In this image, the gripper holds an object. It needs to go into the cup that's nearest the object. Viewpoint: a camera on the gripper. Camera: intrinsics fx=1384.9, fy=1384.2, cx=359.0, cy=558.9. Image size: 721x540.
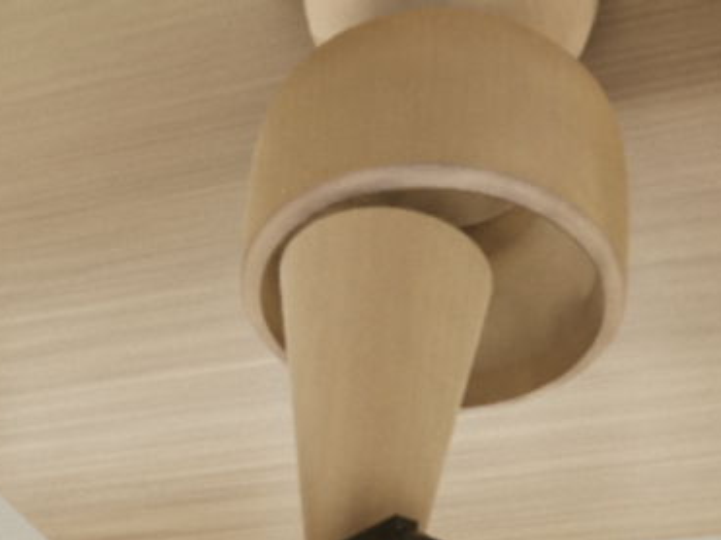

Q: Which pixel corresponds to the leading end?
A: [385, 278]
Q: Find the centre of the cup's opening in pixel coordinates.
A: [431, 307]
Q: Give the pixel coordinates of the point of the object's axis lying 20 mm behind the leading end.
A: [373, 420]
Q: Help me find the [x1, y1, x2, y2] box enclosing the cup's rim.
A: [262, 185, 604, 406]
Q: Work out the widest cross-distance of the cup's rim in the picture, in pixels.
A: 344
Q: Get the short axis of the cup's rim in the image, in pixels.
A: 219
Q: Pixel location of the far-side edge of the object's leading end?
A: [382, 343]
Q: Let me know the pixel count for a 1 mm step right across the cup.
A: 8.1
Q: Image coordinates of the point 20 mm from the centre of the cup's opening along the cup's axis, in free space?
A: [422, 443]
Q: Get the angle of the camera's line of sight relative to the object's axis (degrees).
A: 51
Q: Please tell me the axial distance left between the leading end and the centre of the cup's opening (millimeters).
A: 2.8
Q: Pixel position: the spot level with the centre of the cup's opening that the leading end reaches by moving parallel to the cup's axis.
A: [387, 260]
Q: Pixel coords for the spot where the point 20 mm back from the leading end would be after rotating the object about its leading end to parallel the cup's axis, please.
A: [374, 419]
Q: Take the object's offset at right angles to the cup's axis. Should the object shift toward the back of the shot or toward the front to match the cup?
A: Toward the back
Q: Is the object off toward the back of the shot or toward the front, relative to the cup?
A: Toward the front
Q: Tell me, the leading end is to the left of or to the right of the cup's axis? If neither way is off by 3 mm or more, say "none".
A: left
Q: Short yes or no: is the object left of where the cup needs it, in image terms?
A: Yes
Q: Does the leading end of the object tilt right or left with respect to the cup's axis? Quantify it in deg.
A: 0°
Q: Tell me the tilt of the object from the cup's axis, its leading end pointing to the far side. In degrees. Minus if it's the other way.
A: -1
